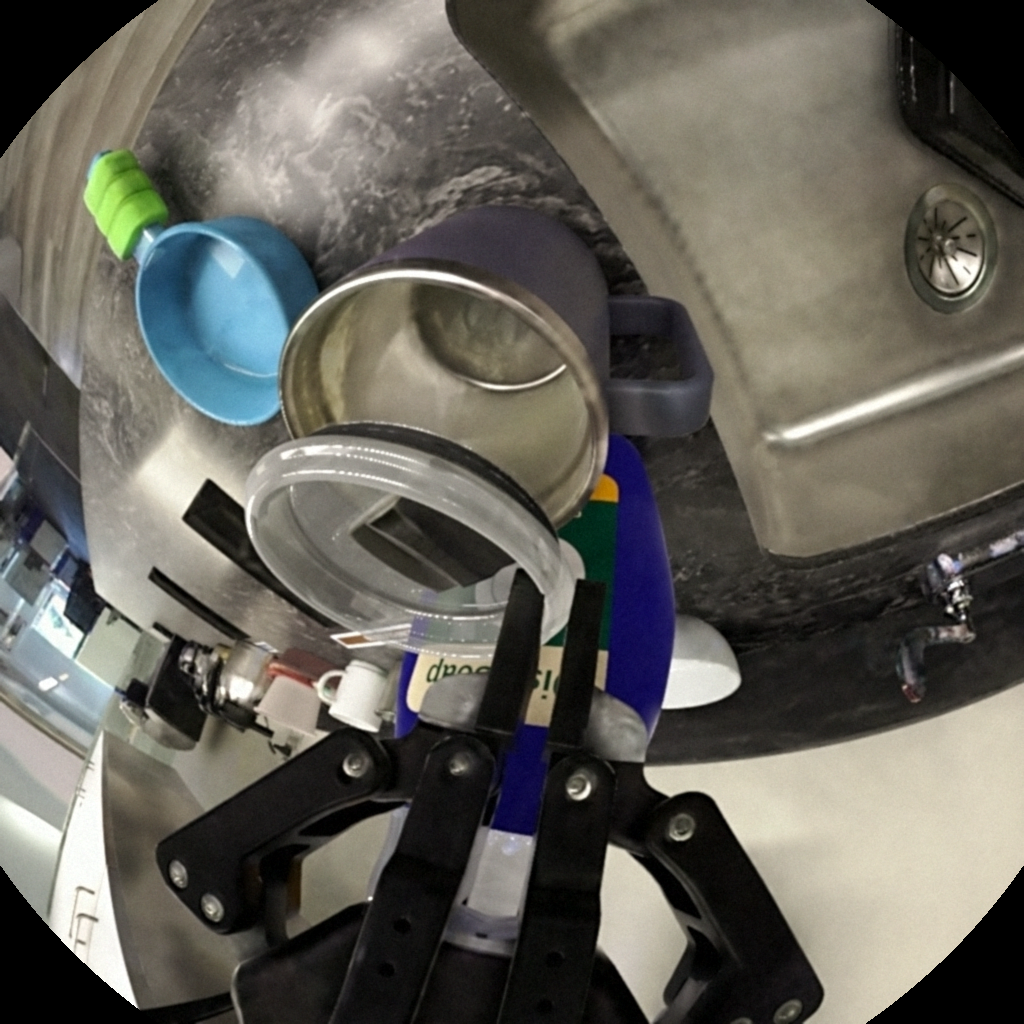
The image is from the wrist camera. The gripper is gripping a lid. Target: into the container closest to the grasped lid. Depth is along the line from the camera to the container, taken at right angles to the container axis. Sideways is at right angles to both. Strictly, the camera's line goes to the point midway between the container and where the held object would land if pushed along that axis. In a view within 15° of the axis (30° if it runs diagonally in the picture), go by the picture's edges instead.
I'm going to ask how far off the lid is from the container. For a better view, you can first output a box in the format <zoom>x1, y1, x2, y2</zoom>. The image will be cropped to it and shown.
<zoom>250, 170, 820, 740</zoom>
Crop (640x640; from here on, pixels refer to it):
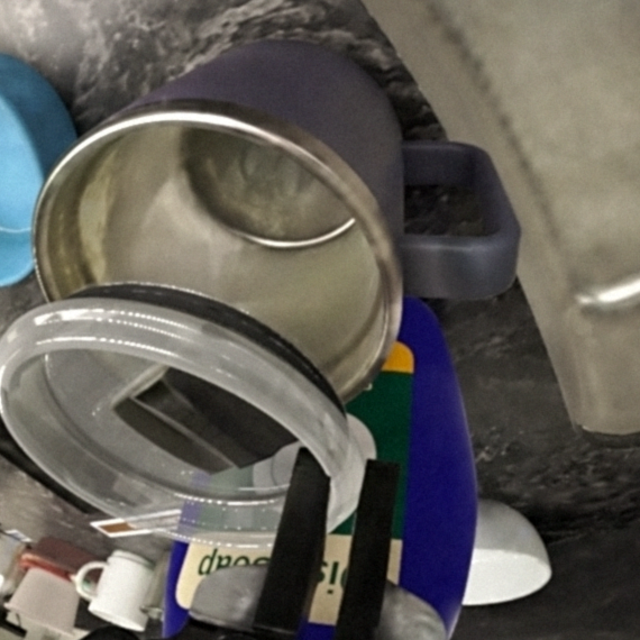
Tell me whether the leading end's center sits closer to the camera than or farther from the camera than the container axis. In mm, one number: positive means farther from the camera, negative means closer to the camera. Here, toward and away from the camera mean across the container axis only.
20.4
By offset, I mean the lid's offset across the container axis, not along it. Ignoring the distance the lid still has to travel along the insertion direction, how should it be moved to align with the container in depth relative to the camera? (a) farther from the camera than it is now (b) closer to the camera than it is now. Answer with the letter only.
b
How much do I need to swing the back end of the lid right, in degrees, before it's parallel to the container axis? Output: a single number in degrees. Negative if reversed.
-1
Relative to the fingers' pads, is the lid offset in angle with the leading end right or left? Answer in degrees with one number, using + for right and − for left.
-2
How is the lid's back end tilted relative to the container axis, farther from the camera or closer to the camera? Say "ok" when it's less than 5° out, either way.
ok
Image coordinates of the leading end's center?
(185, 406)
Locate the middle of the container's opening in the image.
(196, 305)
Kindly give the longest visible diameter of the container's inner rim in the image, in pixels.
361 px
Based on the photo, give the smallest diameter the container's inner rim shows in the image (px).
273 px
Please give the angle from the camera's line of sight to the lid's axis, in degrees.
57°
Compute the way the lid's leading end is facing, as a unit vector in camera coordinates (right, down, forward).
[0.18, -0.75, 0.64]
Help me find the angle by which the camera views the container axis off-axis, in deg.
45°
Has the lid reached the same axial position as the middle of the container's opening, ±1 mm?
No
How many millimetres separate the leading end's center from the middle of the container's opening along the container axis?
12.3 mm
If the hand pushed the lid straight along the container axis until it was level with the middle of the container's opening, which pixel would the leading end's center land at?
(201, 370)
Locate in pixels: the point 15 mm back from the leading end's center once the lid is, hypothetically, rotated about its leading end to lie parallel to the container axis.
(164, 457)
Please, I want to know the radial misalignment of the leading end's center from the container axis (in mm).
21.8 mm
